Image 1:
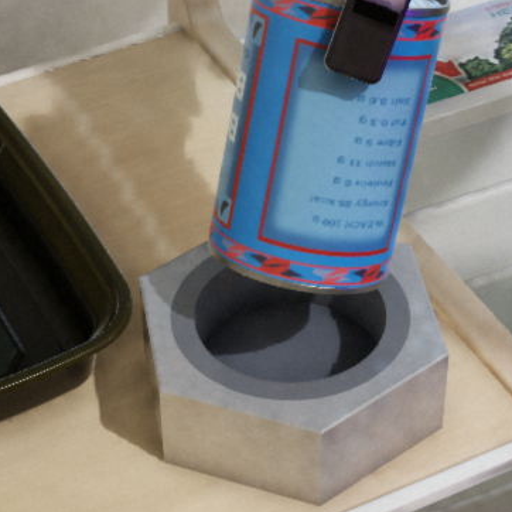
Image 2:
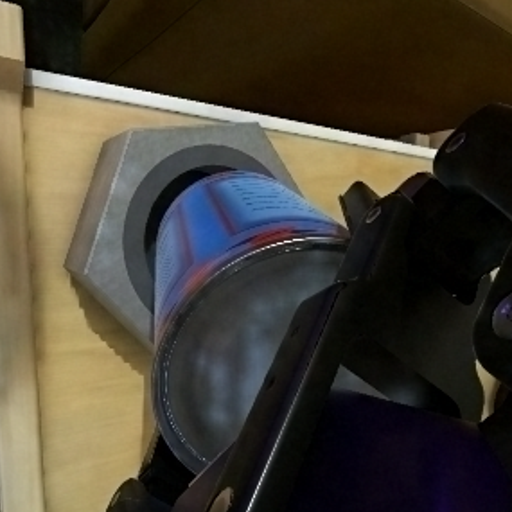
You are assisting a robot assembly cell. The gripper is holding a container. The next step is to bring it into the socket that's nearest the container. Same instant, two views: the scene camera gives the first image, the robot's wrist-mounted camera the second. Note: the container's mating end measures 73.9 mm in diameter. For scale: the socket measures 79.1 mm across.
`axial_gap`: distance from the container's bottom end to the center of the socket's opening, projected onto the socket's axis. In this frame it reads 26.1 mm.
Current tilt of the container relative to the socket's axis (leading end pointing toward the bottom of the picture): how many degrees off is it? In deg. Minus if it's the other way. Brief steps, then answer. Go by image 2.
Leading end at [238, 252]
50 mm back along its center line: [258, 291]
If it were straight, that would be at [304, 259]
The difference has a component of 35.6 px toward the bottom of the picture
At about 2.66 px/mm, that's 35.6 / 2.66 = 13.4 mm
Its tail end leans asin(13.4 / 50) = 16° that way, so its leading end points toward the top of the picture
So: -16
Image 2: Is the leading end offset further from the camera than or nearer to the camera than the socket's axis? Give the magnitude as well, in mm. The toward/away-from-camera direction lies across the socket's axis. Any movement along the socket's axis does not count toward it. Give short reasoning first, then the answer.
Image 2: leading end at [238, 252], socket at [220, 244]
Image 1: leading end at [297, 259], socket at [290, 314]
Let g be the gap along the axis, d the offset away from image 2's camera, and s the offset downward in image 2
s ≈ 2.6 mm
In image 2 it looks 8.5 mm out along the axis: 0.47 g + 0.88 d - 0.01 s = 8.5
In image 1 it looks 21.8 mm out along the axis: 0.73 g - 0.28 d + 0.62 s = 21.8
Solving: g = 26.0 mm, d = -4.2 mm
So: nearer, 4.2 mm
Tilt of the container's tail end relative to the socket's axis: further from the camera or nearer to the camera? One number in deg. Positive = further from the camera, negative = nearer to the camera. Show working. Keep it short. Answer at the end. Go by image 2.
Leading end at [238, 252]
50 mm back along its center line: [258, 291]
If it were straight, that would be at [304, 259]
The difference has a component of 34.9 px nearer to the camera
At about 2.17 px/mm, that's 34.9 / 2.17 = 16.1 mm
Its tail end leans asin(16.1 / 50) = 19° that way, so its leading end points further from the camera
So: -19
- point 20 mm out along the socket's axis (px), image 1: [290, 278]
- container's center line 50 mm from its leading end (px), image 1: [321, 141]
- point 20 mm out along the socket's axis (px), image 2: [239, 246]
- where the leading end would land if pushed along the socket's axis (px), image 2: [212, 249]
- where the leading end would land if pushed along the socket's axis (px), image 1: [296, 307]
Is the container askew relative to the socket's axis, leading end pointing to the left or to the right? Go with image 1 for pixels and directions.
left
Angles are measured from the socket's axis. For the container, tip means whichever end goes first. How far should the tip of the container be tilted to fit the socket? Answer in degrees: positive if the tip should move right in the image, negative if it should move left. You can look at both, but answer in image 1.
+11°
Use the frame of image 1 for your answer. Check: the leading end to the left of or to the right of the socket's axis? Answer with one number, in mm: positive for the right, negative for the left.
2.7
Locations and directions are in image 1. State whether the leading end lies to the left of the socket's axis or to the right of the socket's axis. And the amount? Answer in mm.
right, 2.7 mm
